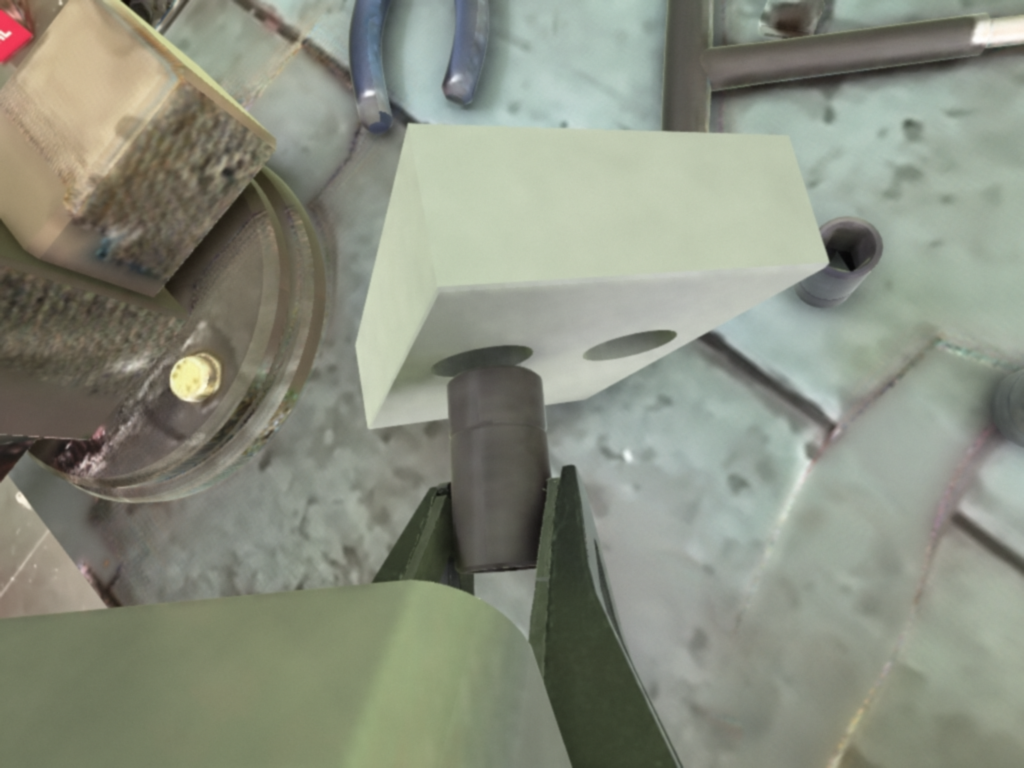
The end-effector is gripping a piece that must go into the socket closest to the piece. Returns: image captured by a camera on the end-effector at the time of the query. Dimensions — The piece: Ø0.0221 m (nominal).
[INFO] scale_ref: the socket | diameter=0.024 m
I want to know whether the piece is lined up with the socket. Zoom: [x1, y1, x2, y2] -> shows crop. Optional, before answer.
[250, 250, 620, 620]
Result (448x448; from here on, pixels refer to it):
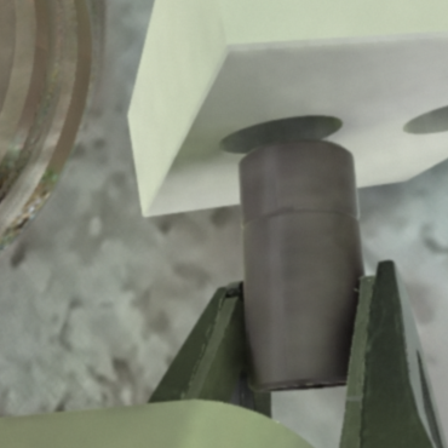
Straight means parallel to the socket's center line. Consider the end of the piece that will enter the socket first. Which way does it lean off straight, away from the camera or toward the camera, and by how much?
Away from the camera, 7.5°
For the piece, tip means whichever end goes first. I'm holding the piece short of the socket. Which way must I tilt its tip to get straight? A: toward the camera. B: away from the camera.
A
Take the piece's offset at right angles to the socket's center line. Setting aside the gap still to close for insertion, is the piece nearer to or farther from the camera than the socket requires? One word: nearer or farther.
farther
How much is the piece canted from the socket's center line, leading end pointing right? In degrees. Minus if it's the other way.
6.5
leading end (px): (295, 158)
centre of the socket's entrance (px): (281, 135)
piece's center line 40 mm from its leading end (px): (311, 372)
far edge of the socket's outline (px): (284, 149)
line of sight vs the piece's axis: 70.4°
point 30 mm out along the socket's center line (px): (311, 292)
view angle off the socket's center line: 75.9°
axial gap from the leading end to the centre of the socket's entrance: 4.3 mm
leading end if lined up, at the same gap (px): (285, 157)
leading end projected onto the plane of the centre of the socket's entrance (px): (291, 136)
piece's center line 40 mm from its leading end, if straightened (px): (336, 368)
